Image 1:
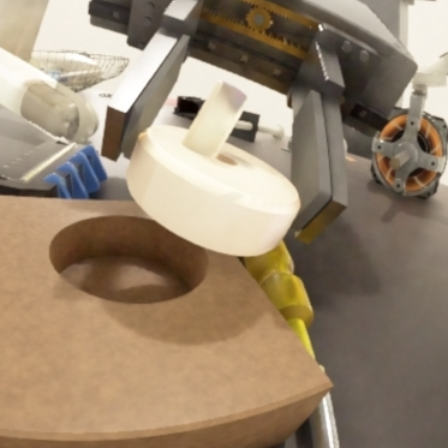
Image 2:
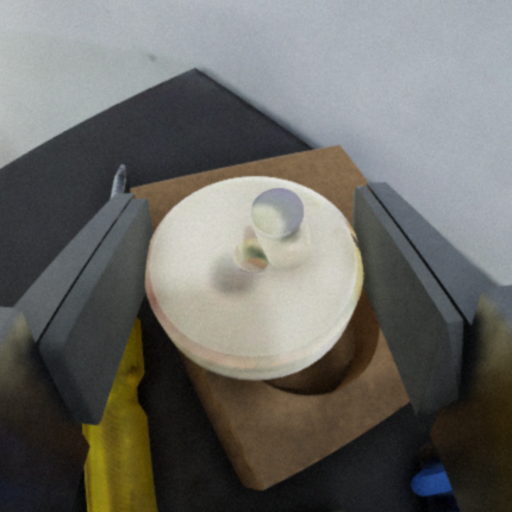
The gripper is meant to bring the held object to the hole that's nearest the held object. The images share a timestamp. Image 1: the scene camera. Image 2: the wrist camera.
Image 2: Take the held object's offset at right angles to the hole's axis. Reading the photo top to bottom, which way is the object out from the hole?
Toward the bottom
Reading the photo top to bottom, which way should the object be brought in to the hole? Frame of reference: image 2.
Toward the top
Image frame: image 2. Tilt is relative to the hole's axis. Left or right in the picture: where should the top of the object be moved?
Right
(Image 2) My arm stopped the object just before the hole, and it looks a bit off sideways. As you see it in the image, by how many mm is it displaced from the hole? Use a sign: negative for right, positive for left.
+16.6 mm
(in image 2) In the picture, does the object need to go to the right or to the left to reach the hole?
It needs to go to the right.
